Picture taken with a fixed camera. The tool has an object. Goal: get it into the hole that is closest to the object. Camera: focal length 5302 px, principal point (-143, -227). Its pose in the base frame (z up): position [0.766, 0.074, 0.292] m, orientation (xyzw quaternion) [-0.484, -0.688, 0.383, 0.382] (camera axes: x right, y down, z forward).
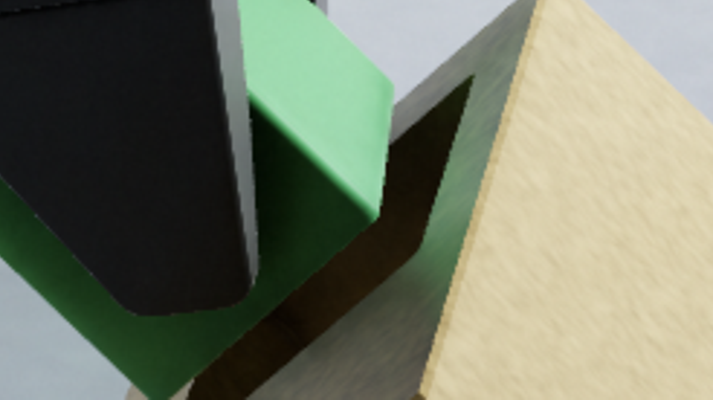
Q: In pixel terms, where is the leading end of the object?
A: (291, 256)
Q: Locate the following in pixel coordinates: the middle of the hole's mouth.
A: (320, 267)
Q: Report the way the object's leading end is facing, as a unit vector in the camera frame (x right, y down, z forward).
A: [0.71, 0.69, 0.11]
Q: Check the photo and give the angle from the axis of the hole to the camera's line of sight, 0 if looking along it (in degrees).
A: 77.5°
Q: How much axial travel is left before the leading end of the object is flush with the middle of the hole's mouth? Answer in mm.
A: 1.9 mm
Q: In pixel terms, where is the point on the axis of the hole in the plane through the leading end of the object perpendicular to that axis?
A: (303, 252)
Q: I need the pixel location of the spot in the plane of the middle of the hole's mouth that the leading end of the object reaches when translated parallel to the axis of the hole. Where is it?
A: (307, 271)
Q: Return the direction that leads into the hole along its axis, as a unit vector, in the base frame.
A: [0.00, 0.84, -0.54]
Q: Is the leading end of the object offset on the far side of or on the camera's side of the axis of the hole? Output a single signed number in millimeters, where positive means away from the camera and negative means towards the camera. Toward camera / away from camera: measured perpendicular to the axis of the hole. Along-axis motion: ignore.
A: +2.5
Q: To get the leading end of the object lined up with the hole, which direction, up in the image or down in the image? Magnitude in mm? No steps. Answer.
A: up, 1.0 mm
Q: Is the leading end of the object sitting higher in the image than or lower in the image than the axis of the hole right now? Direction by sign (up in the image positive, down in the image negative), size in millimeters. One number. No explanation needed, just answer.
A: -1.0
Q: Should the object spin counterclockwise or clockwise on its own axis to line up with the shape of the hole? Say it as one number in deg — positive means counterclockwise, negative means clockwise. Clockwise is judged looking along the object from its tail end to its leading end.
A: -6.8
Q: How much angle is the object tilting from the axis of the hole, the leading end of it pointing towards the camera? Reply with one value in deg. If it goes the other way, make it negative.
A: -1.2
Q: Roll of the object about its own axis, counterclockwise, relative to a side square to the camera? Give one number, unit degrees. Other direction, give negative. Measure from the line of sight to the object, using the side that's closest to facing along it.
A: -19.5
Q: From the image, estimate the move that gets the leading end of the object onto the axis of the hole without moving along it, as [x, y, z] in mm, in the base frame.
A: [1.8, 1.1, 1.7]
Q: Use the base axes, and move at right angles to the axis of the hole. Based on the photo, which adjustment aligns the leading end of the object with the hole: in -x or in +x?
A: +x
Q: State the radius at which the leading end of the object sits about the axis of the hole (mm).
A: 2.7 mm
